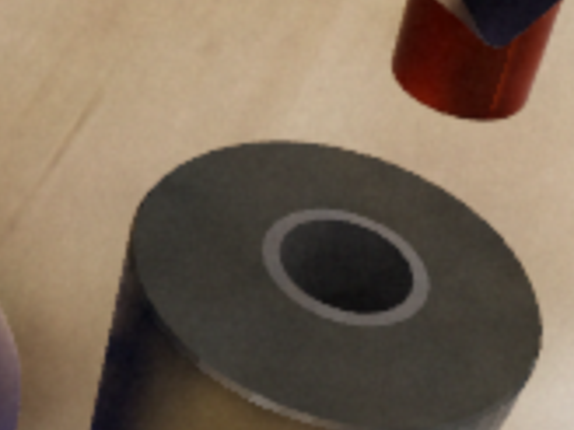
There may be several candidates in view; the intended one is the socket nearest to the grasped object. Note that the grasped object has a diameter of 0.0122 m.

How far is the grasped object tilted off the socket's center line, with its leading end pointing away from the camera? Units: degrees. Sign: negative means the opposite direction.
2
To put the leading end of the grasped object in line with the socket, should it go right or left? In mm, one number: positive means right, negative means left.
-3.6
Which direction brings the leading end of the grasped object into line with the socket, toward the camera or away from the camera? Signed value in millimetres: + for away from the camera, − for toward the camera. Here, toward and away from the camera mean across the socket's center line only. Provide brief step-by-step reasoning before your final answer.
Leading end at [458, 84], socket at [347, 264]
Gap along the axis ≈ 24.7 mm
Pushed straight in, it lands at [375, 292]
Its miss has a component of 16.2 px toward the camera
Scale that way ≈ 6.27 px/mm
Offset = 16.2 / 6.27 = 2.6 mm
So: 2.6
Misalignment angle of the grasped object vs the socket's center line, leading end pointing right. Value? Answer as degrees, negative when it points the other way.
4
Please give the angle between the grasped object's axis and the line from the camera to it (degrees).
62°
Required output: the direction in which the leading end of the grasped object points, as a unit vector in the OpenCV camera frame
[-0.24, 0.78, 0.58]
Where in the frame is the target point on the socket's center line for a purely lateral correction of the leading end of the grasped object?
[423, 57]
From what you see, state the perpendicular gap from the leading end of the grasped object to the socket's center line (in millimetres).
4.5 mm
